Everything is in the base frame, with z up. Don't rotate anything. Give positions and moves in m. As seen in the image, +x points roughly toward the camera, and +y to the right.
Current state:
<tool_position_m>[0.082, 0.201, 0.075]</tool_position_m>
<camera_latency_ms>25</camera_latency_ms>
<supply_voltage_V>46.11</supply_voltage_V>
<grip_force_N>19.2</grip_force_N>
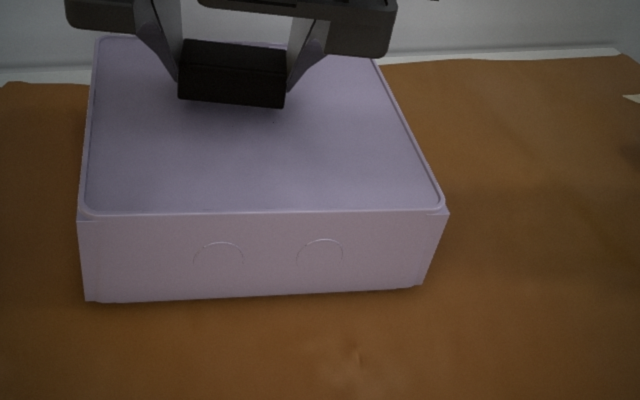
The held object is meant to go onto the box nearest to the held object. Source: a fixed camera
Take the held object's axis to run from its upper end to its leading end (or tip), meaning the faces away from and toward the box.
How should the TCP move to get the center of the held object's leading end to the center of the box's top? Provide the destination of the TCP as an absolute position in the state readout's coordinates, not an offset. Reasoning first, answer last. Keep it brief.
Now at [0.082, 0.201, 0.075]
Move by [0.010, 0.014, -0.003]
x: 0.082 + 0.010 = 0.092
y: 0.201 + 0.014 = 0.215
z: 0.075 - 0.003 = 0.072
=> [0.092, 0.215, 0.072]
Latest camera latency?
25 ms
